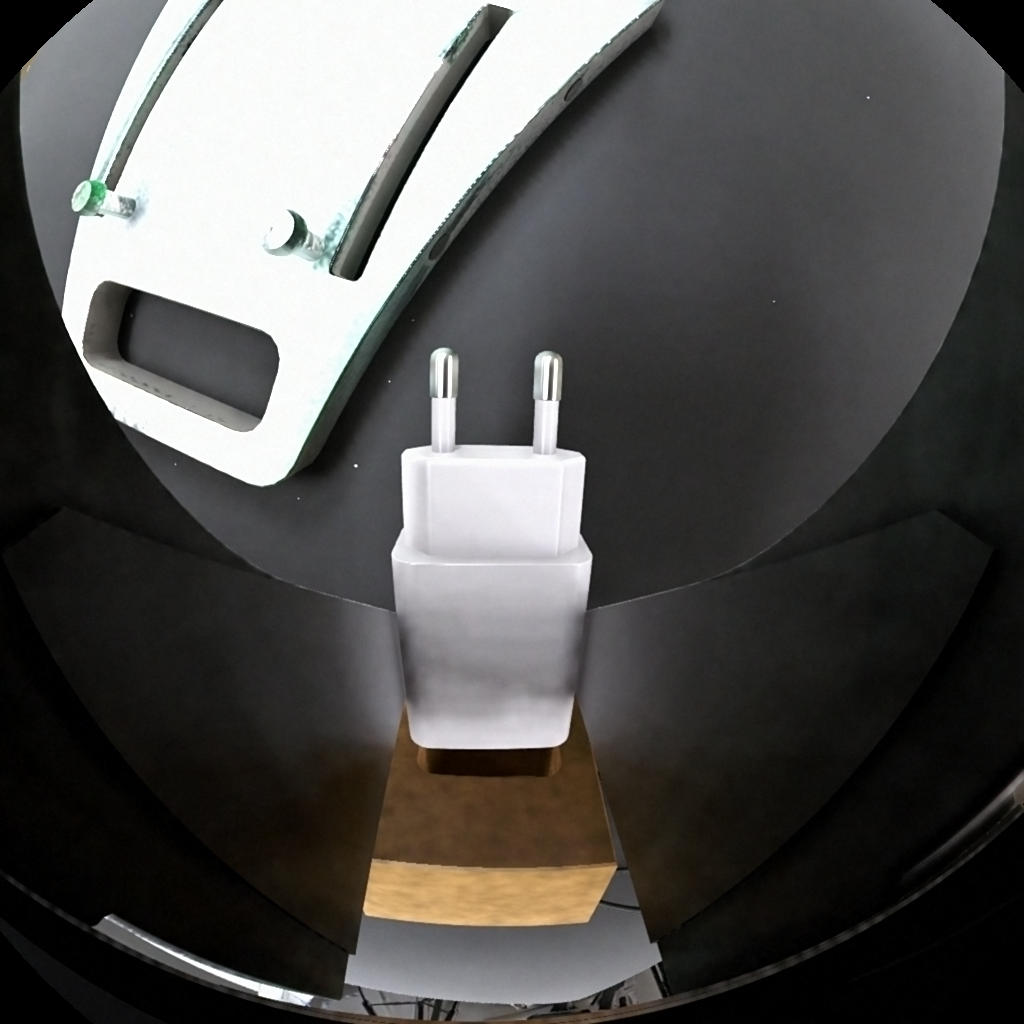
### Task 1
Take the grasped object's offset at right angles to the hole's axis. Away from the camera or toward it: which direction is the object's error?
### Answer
Toward the camera.

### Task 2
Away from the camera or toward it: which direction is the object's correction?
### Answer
Away from the camera.

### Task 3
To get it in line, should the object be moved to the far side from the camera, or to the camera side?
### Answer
To the far side from the camera, 6.4 mm.

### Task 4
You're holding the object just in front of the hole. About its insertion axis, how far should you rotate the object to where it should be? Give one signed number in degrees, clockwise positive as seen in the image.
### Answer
+2.1°
